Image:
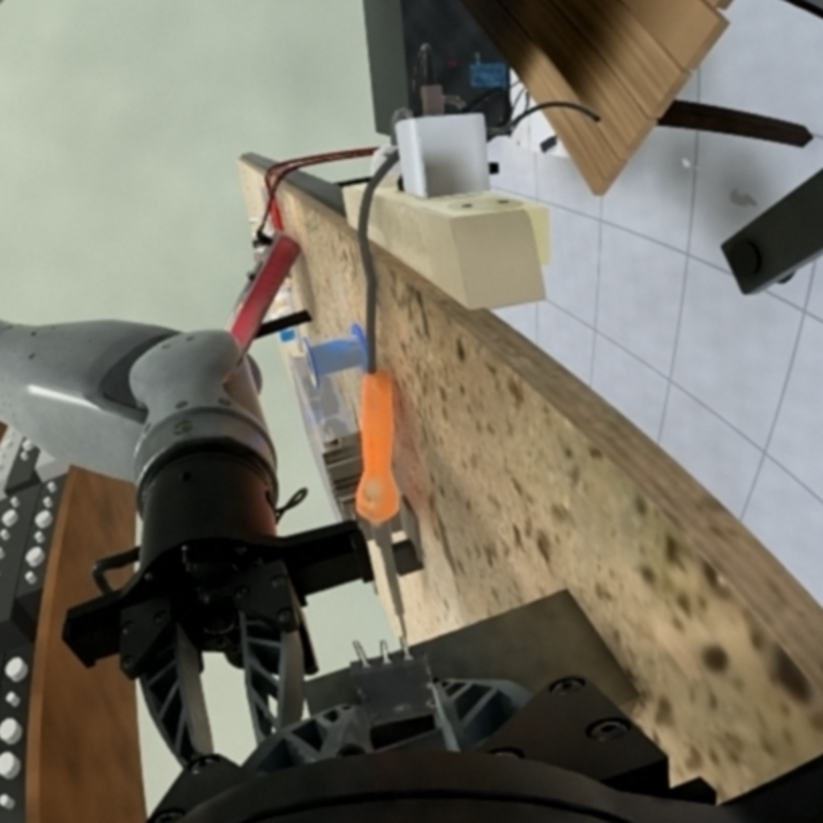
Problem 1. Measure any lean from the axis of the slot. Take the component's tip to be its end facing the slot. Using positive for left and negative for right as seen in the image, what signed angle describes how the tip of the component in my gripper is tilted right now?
-3°
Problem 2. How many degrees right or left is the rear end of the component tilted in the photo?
3° left.
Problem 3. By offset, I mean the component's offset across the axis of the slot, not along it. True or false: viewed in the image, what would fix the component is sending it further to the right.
False
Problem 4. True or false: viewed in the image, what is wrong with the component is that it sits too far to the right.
True
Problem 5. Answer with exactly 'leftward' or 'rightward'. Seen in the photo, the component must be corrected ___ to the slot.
leftward
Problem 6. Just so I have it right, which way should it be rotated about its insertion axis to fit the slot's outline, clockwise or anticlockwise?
Anticlockwise
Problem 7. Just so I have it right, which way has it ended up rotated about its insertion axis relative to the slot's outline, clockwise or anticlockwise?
Clockwise
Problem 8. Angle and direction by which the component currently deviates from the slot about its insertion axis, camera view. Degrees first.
12° clockwise
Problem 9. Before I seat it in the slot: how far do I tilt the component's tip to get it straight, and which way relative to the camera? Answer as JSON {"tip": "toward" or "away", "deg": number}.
{"tip": "away", "deg": 5}
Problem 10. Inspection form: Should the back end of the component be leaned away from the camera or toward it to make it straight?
The back end should be leaned 5° toward the camera.
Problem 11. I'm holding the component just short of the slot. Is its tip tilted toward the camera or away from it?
Toward the camera.
